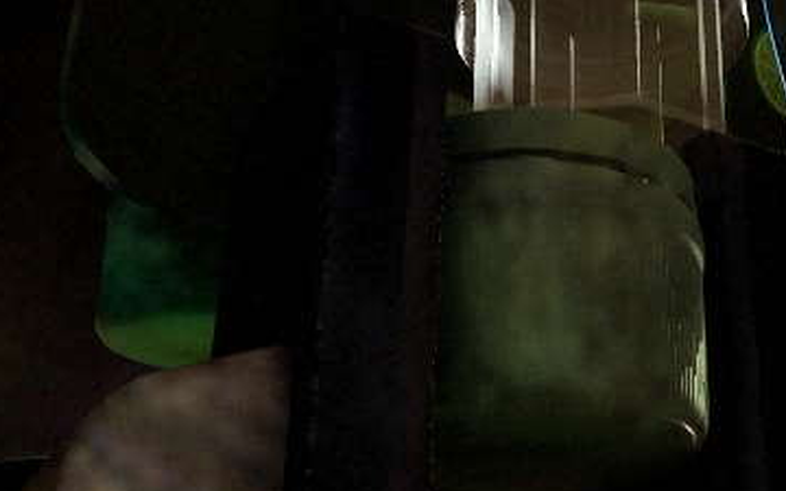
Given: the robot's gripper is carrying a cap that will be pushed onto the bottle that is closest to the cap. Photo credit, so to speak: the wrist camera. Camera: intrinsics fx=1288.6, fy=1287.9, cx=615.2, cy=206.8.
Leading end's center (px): (526, 193)
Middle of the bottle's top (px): (603, 155)
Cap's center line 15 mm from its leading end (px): (526, 383)
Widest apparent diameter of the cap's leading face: 335 px
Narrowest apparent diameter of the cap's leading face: 157 px
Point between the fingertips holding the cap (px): (518, 140)
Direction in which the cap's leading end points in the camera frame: [-0.03, -0.89, 0.46]
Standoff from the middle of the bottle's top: 5 mm
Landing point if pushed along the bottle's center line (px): (527, 135)
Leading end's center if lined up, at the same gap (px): (604, 211)

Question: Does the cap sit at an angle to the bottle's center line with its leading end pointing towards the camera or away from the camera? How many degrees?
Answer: 4° away

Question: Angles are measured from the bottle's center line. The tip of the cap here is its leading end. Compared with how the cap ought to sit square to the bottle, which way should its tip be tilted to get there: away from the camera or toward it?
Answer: Toward it

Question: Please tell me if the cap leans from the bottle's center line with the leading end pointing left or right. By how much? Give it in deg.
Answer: 1° left

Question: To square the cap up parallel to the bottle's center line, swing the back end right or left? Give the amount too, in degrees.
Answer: 1° left

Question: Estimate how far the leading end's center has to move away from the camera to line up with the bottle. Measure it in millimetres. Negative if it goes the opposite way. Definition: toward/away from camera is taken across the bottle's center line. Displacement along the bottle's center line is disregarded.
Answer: 4

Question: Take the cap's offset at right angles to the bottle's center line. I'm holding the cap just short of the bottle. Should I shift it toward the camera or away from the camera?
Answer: I should shift it away from the camera.
